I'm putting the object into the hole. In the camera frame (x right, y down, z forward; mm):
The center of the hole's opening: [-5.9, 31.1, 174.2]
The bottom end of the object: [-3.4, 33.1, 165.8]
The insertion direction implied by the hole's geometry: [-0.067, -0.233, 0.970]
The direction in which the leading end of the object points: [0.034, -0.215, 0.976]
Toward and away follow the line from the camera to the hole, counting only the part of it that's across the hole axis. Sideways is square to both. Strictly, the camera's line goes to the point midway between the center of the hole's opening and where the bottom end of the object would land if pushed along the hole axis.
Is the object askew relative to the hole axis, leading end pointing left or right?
right
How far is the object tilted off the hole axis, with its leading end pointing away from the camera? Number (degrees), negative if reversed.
2
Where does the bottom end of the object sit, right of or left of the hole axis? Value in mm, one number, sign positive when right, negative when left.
2
